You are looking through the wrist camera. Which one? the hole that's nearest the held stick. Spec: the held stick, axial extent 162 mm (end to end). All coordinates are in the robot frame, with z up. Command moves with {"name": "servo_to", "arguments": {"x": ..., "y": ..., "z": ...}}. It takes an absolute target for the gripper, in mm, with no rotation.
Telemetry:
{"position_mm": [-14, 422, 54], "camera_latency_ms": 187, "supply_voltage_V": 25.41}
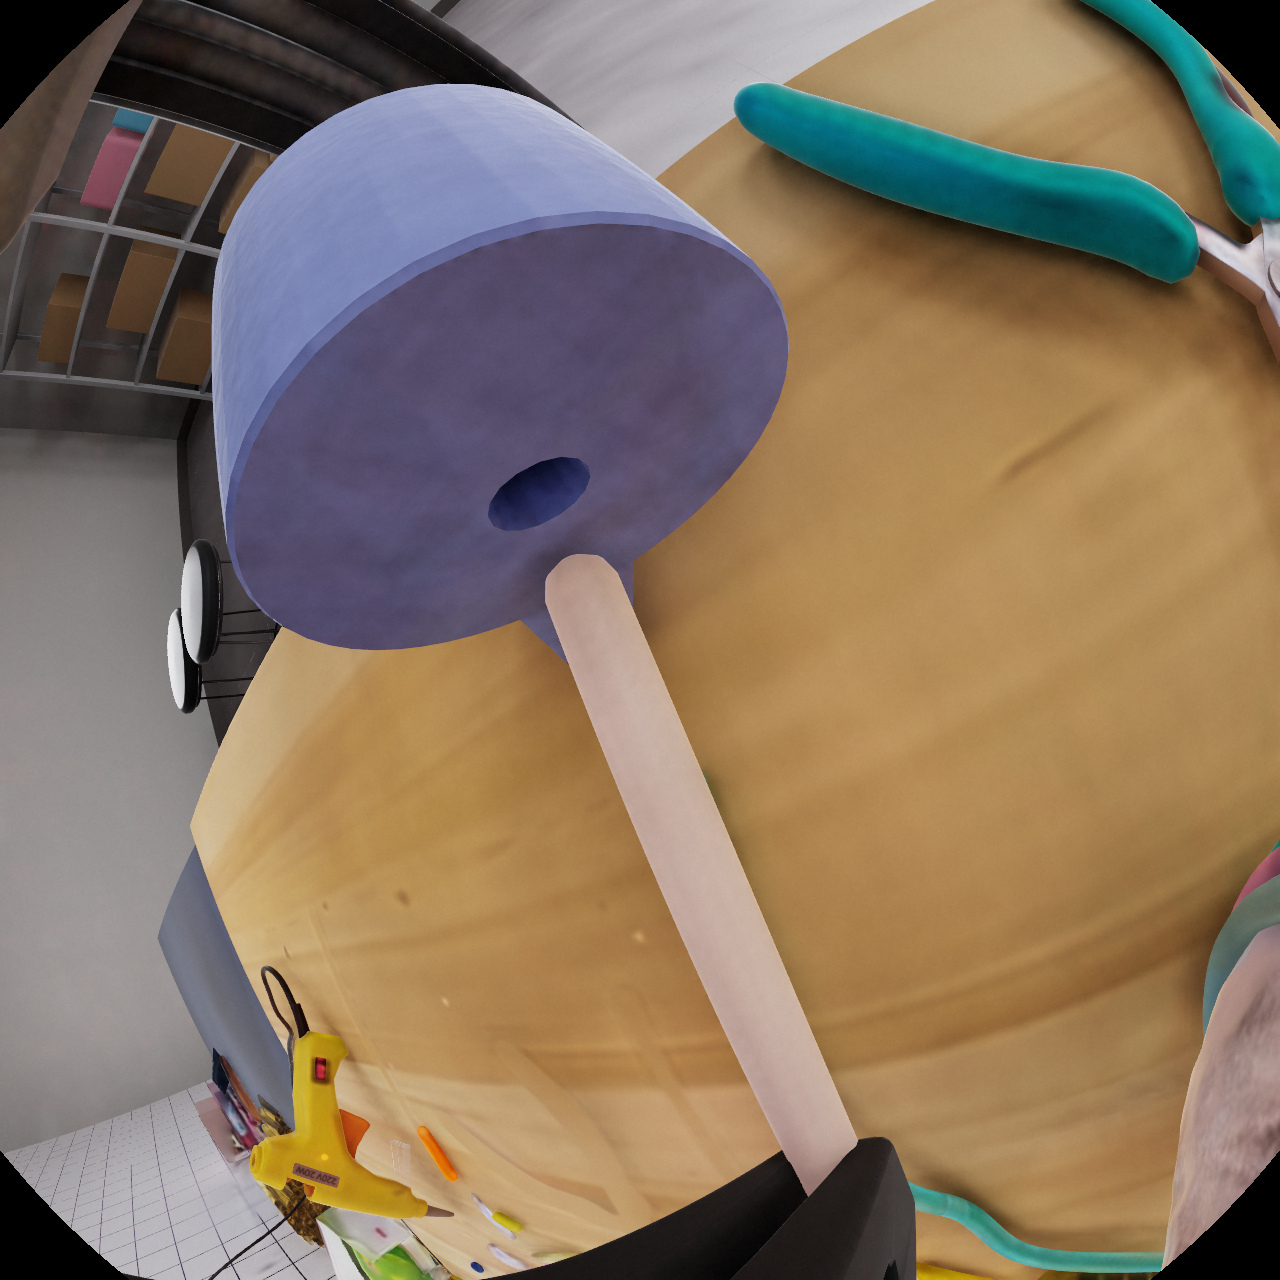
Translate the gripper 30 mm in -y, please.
{"name": "servo_to", "arguments": {"x": -14, "y": 392, "z": 54}}
